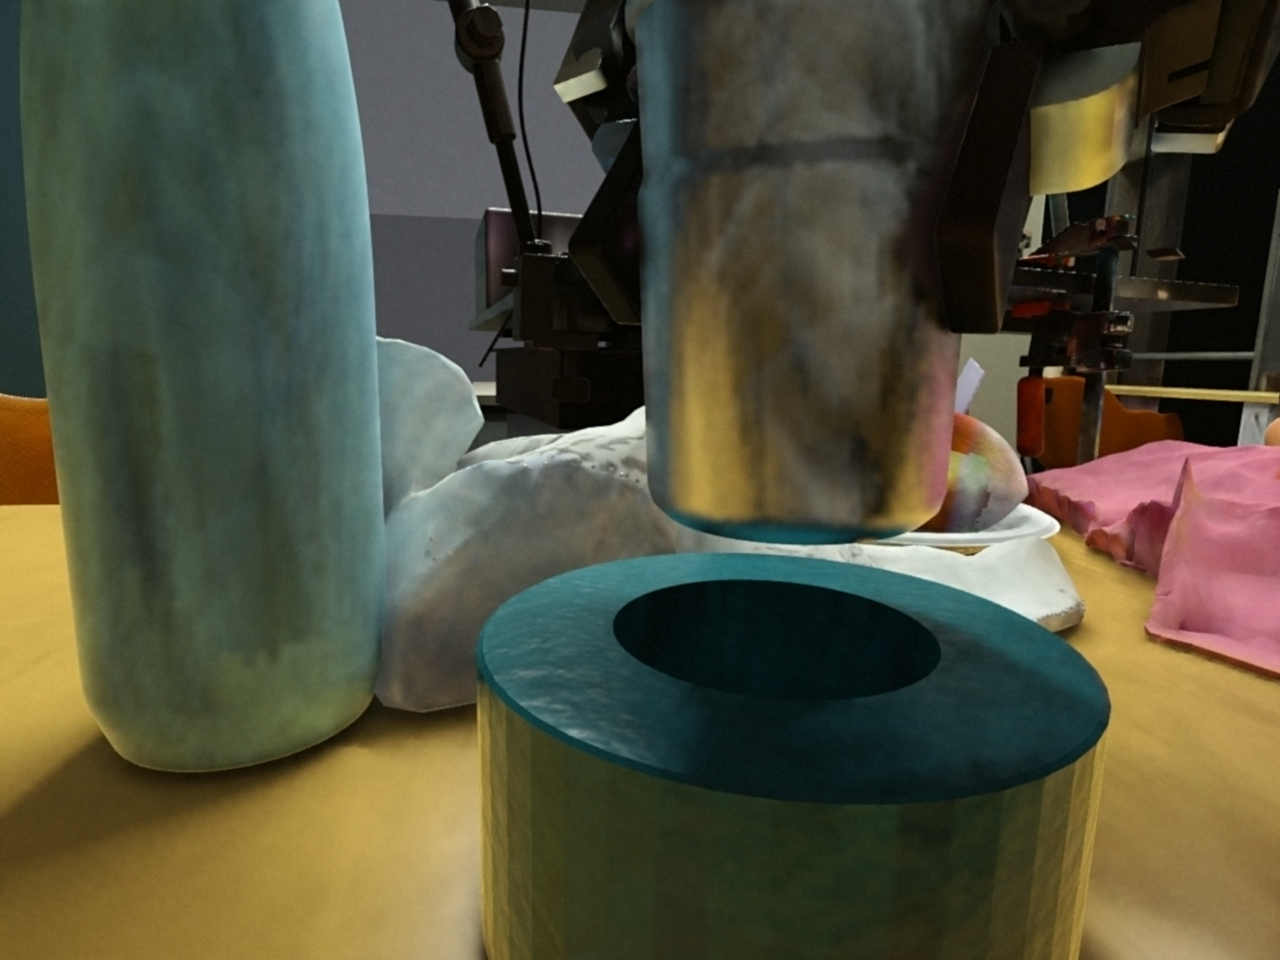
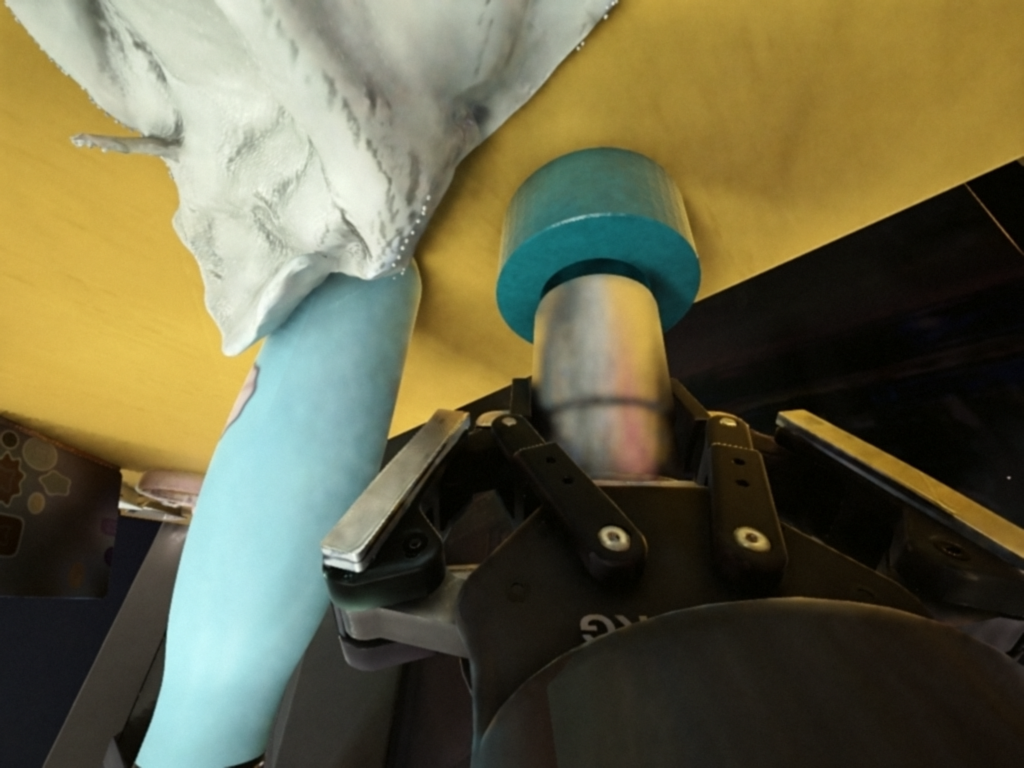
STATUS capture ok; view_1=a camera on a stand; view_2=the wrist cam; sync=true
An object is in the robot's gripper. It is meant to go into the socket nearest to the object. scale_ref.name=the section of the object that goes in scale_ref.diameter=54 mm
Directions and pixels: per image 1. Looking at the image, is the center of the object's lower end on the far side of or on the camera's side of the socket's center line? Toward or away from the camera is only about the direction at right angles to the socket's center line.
far side
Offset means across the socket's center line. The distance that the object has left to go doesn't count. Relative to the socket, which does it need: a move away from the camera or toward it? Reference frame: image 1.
toward
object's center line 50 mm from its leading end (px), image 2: [599, 411]
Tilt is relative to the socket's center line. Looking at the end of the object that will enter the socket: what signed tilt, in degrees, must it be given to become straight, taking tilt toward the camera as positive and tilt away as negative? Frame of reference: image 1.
4°
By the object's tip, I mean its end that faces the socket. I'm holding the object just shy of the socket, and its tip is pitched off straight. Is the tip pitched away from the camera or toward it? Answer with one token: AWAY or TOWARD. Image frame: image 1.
AWAY
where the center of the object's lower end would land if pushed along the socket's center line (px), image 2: [592, 280]
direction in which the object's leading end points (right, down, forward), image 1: [0.02, 0.97, 0.22]
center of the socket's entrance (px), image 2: [593, 300]
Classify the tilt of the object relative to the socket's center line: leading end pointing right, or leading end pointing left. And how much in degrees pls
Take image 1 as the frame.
right, 1°
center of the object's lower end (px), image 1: [790, 509]
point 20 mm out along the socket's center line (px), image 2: [595, 331]
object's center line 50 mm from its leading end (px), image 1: [798, 228]
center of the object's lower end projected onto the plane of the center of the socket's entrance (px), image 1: [785, 602]
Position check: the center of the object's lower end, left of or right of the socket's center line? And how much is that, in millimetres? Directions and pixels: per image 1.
right, 2.4 mm
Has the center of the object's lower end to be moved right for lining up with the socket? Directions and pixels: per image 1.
no
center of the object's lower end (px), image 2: [594, 309]
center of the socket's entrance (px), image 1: [770, 626]
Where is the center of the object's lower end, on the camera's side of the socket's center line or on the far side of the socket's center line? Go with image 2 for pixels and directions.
camera's side
